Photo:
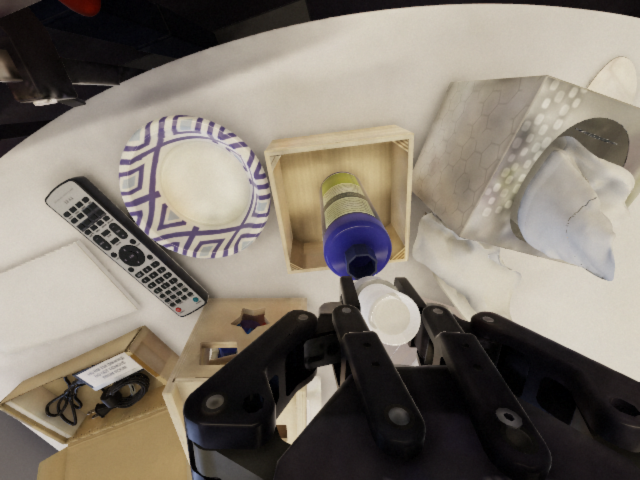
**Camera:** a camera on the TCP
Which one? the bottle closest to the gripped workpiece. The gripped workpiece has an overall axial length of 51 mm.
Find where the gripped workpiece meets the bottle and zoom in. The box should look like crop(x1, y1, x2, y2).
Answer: crop(300, 210, 530, 440)
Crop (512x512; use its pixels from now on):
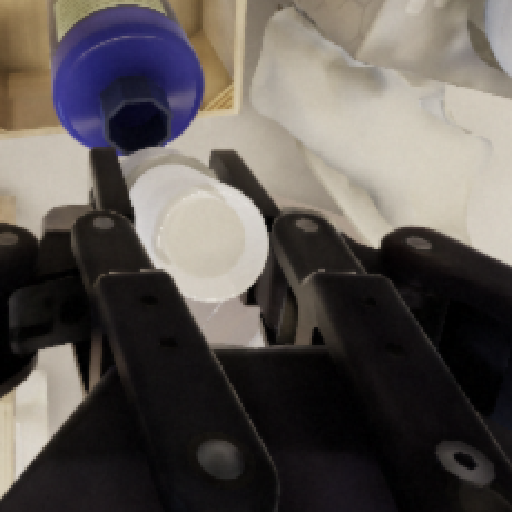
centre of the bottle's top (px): (138,127)
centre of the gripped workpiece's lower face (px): (158,199)
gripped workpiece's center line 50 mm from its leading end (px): (210,242)
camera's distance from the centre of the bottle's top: 19.7 cm
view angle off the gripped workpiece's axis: 14°
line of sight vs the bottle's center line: 35°
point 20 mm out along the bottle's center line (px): (150,167)
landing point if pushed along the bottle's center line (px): (139,133)
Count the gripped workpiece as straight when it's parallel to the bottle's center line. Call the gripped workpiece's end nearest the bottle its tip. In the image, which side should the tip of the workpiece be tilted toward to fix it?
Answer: Right
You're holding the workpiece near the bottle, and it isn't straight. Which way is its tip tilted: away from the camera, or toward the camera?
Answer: away
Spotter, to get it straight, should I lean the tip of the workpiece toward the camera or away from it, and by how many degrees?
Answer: Toward the camera, 30°
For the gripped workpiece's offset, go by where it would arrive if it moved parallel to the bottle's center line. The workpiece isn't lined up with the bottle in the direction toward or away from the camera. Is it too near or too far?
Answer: Too far
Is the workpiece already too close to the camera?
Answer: No
